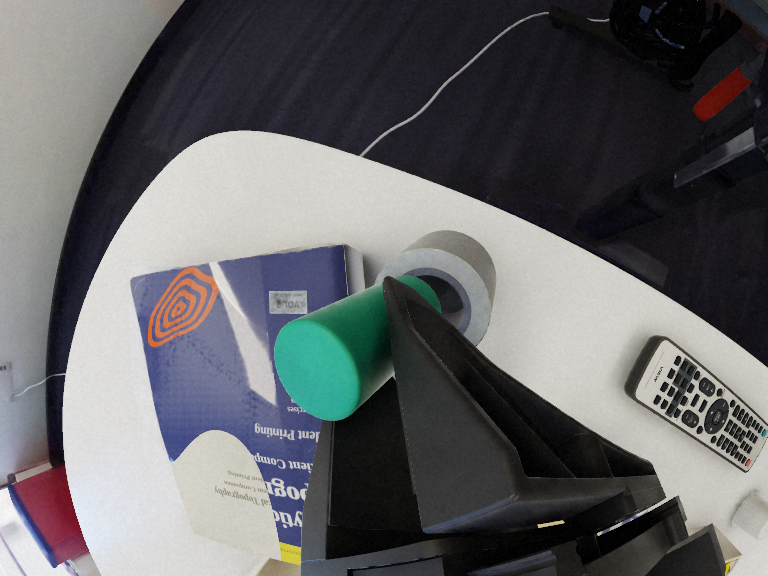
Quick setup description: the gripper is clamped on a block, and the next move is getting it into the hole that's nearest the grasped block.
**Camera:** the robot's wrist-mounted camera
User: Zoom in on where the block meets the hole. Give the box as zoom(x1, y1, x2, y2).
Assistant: zoom(270, 210, 560, 500)
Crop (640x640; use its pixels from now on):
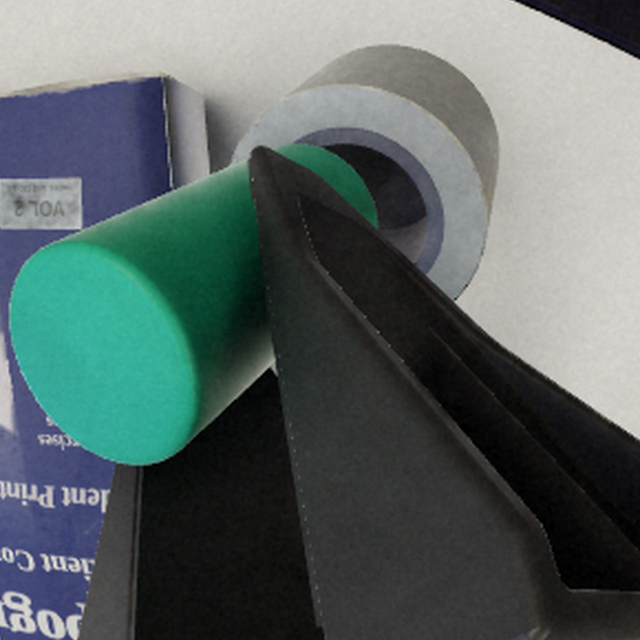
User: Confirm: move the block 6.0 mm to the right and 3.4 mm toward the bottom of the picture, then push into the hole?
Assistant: Not yet. Tilt the block's rear end 7 degrees to the right and 6 degrees toward the bottom of the picture, pivoting on its leading end. Then make that move, and guide it straight in.
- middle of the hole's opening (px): (350, 219)
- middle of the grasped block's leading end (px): (305, 220)
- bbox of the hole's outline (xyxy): [276, 143, 427, 288]
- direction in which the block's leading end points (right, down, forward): [0.47, -0.21, 0.86]
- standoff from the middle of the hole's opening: 10.9 mm
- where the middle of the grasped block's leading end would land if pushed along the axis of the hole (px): (321, 199)
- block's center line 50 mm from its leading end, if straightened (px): (187, 373)
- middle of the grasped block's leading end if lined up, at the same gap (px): (335, 242)
